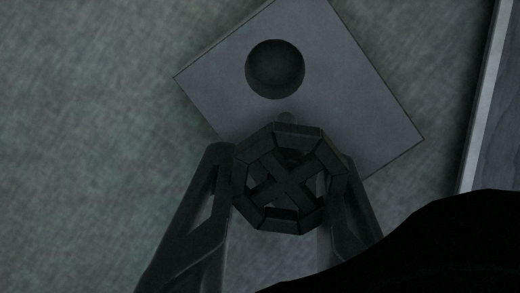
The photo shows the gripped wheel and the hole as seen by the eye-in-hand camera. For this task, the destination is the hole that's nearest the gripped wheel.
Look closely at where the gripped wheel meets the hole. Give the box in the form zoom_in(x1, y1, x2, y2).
zoom_in(160, 0, 410, 250)
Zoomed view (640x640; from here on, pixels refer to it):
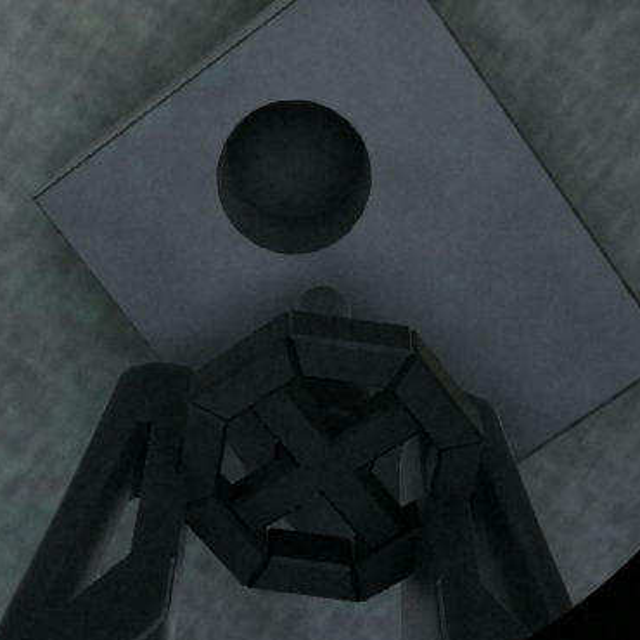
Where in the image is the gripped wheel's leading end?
(322, 298)
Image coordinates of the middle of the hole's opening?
(293, 178)
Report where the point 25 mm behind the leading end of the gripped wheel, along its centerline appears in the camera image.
(326, 455)
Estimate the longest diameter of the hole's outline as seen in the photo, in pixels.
156 px
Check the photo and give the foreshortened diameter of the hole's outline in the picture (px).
153 px
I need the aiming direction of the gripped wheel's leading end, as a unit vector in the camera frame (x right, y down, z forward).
[0.03, -0.47, 0.88]
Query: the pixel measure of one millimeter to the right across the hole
12.1
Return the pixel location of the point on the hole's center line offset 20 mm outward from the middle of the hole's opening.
(291, 223)
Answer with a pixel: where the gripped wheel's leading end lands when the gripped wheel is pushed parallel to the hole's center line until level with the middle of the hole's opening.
(322, 291)
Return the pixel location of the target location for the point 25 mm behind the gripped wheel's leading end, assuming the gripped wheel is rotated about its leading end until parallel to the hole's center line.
(326, 386)
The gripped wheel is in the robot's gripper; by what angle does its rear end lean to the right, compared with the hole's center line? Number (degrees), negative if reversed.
0
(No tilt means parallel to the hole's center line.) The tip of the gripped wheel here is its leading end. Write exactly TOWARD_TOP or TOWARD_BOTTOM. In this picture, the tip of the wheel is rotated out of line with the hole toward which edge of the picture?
TOWARD_TOP
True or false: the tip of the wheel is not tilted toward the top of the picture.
False
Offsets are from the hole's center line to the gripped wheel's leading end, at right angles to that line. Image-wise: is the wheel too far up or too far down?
Too far down
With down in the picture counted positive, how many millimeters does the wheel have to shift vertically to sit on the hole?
-9.5 mm
